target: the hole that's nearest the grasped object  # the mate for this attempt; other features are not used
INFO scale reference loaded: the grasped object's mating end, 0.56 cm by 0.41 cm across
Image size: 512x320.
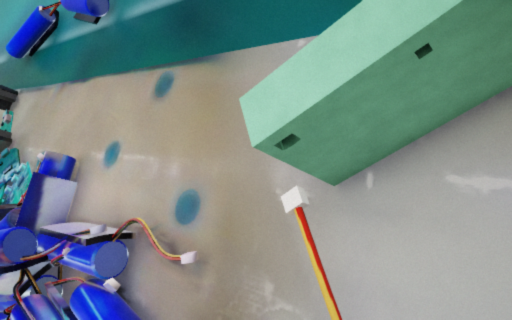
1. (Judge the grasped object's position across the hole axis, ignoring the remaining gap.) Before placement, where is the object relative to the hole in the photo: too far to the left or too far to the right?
It's too far to the left.

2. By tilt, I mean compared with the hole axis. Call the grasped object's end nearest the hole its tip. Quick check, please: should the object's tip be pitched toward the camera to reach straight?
Yes

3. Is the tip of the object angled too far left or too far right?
Too far right

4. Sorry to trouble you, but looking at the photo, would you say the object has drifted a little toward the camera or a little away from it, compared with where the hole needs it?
away
